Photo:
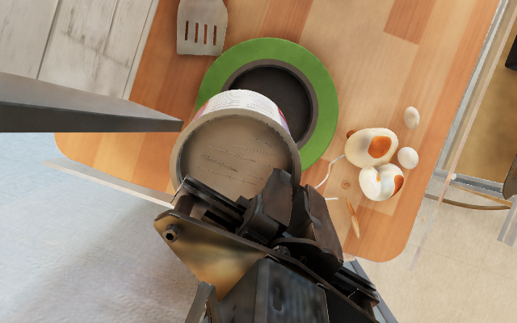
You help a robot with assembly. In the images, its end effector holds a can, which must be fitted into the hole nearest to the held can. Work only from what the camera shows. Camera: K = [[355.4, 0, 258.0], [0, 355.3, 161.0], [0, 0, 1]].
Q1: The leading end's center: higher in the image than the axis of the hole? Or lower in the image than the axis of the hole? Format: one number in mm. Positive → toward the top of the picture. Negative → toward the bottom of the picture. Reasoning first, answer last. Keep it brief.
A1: Leading end at [240, 138], hole at [268, 110]
Gap along the axis ≈ 33.7 mm
Pushed straight in, it lands at [240, 137]
Its miss has a component of 26.3 px toward the bottom of the picture
Scale that way ≈ 1.39 px/mm
Offset = 26.3 / 1.39 = 18.9 mm
Answer: -18.9
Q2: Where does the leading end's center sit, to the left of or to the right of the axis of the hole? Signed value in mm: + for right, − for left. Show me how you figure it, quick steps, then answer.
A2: Leading end at [240, 138], hole at [268, 110]
Gap along the axis ≈ 33.7 mm
Pushed straight in, it lands at [240, 137]
Its miss has a component of 27.3 px left
Scale that way ≈ 1.38 px/mm
Offset = 27.3 / 1.38 = 19.8 mm
Answer: -19.8
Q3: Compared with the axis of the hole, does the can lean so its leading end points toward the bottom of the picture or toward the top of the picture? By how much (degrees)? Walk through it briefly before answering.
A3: Leading end at [240, 138]
50 mm back along its center line: [236, 169]
If it were straight, that would be at [238, 142]
The difference has a component of 27.1 px toward the bottom of the picture
At about 2.0 px/mm, that's 27.1 / 2.0 = 13.6 mm
Its tail end leans asin(13.6 / 50) = 16° that way, so its leading end points toward the top of the picture
Answer: Up, 16°
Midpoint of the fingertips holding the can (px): [282, 193]
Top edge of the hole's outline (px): [268, 64]
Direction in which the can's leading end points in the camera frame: [-0.01, -0.37, 0.93]
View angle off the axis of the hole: 4°
